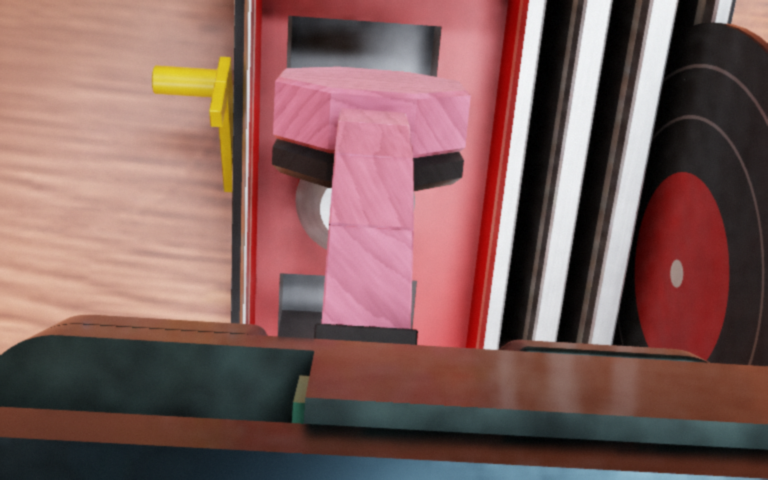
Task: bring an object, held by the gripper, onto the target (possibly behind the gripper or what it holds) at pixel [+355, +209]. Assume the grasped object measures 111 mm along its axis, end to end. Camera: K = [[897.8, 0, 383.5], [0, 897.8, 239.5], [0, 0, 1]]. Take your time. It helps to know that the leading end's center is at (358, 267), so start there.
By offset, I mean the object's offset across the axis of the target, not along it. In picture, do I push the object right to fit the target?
No
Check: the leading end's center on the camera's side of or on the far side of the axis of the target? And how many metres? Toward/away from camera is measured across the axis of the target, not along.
Far side, 0.0035 m
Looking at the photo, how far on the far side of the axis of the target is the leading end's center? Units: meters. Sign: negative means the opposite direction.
0.0035
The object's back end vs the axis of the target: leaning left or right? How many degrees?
Left, 1°
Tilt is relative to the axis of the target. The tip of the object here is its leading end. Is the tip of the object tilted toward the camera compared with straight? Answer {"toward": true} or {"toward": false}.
{"toward": false}
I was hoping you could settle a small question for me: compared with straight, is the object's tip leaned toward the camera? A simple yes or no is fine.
No
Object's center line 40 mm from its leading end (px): (357, 322)
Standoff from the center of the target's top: 0.0367 m
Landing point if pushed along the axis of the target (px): (357, 219)
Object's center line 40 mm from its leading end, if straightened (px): (359, 336)
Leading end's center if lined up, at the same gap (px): (355, 255)
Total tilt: 5°
